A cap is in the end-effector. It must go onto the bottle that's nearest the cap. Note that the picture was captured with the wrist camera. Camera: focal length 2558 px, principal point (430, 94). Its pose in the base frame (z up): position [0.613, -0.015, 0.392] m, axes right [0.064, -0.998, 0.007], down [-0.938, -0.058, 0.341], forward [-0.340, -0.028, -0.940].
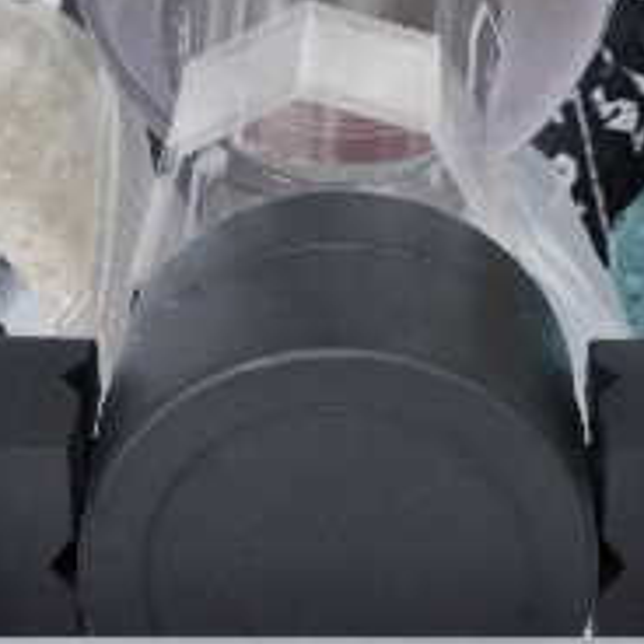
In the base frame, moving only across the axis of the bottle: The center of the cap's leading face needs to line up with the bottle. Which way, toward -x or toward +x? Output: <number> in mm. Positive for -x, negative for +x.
-4

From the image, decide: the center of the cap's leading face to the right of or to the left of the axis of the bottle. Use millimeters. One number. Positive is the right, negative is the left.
+2

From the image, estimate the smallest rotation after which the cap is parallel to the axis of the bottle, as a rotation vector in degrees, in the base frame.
[-1, 4, 0]

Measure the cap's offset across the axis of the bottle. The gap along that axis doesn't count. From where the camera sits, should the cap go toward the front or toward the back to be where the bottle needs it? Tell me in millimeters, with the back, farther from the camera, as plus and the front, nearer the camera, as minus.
-4 mm

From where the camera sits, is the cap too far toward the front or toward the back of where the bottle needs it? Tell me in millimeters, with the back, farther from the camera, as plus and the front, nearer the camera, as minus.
+4 mm

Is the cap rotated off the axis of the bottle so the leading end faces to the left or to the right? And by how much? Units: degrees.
1° left

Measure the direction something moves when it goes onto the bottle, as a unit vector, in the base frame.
[0.00, 0.00, -1.00]

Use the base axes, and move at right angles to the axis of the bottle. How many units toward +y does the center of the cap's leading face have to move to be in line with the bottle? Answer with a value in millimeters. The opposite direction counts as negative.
+2

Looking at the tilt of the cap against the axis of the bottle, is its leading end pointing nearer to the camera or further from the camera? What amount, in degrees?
4° nearer

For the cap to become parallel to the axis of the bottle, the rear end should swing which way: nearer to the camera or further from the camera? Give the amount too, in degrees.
4° nearer

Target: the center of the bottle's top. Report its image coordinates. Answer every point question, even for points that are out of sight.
(319, 258)

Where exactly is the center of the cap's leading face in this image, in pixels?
(343, 394)

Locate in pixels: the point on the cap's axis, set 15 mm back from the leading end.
(340, 508)

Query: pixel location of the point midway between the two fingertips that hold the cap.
(343, 412)

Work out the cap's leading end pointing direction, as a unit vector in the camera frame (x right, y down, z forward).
[-0.02, -0.40, 0.92]

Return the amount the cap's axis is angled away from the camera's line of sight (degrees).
30

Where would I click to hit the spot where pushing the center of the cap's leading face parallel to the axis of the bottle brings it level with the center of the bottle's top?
(348, 310)
